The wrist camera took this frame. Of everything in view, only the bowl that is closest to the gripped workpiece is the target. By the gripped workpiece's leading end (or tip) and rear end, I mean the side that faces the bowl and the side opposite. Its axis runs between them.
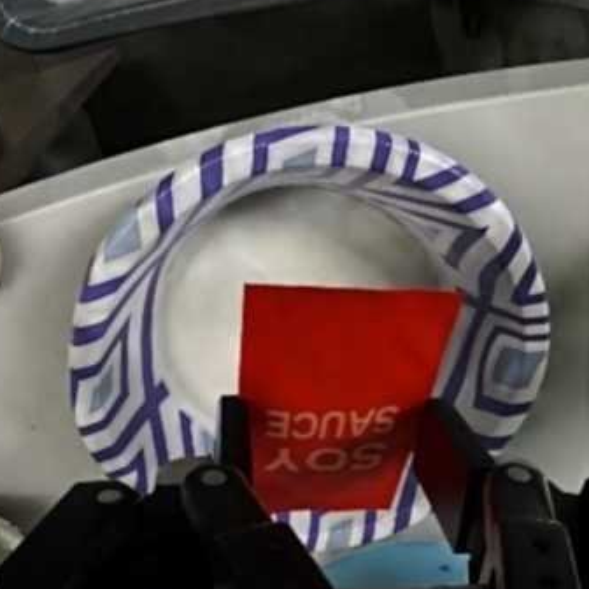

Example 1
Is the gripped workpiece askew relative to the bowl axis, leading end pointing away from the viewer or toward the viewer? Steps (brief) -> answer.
If it were straight, the gripped workpiece would be seen about 38° from end-on
It's seen about 52° from end-on
Its rear end leans 52 - 38 = 14° away from the viewer, so its leading end points toward the viewer
So: Toward

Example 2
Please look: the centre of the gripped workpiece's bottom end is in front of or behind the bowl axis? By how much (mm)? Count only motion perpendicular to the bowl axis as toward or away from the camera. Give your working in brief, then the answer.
Leading end at (331, 419), bowl at (320, 381)
Gap along the axis ≈ 34.2 mm
Pushed straight in, it lands at (312, 348)
Its miss has a component of 33.6 px toward the viewer
Scale that way ≈ 2.86 px/mm
Offset = 33.6 / 2.86 = 11.7 mm
So: In front, 11.7 mm

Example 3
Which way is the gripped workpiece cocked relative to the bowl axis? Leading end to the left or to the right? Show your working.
Leading end at (331, 419)
10 mm back along its center line: (335, 451)
If it were straight, that would be at (337, 444)
The difference has a component of 4.0 px to the left
At about 4.21 px/mm, that's 4.0 / 4.21 = 1.0 mm
Its rear end leans asin(1.0 / 10) = 6° that way, so its leading end points to the right
So: Right

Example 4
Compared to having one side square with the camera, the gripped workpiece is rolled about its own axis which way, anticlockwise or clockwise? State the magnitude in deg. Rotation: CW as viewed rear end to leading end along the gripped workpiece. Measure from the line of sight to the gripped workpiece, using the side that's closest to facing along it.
Clockwise, 13 degrees
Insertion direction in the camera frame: [-0.07, -0.59, 0.80]
